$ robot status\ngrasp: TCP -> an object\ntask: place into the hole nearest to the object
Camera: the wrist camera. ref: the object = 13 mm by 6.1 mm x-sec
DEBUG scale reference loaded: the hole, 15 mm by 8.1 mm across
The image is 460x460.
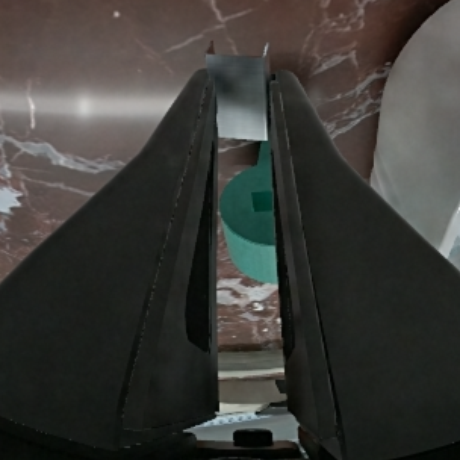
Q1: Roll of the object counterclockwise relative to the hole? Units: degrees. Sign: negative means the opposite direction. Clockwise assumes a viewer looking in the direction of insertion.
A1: -9.9
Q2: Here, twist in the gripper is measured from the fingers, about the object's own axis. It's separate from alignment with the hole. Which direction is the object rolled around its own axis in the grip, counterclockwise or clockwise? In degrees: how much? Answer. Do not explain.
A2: clockwise, 9.9°
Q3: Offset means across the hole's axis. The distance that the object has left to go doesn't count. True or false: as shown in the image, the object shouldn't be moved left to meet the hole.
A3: True
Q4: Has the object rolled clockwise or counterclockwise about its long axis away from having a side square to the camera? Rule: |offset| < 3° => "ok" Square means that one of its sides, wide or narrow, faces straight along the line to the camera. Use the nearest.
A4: clockwise
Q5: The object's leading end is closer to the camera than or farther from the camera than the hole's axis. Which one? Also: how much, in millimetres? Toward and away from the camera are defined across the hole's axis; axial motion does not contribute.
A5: closer, 5.3 mm
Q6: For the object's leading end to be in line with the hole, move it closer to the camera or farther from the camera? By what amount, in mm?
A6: farther, 5.3 mm
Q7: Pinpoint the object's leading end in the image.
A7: (243, 130)
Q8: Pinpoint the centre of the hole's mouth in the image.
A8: (276, 200)
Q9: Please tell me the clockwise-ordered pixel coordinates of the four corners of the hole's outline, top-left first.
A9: (251, 192), (300, 188), (303, 208), (251, 211)
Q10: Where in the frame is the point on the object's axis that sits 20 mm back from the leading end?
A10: (237, 61)
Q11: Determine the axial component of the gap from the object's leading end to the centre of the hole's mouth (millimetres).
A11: 34.1 mm
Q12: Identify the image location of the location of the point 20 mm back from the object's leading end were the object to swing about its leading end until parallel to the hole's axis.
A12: (236, 61)
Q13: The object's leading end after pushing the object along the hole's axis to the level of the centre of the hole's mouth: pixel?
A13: (254, 215)
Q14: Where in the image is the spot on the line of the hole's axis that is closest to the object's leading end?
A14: (271, 115)
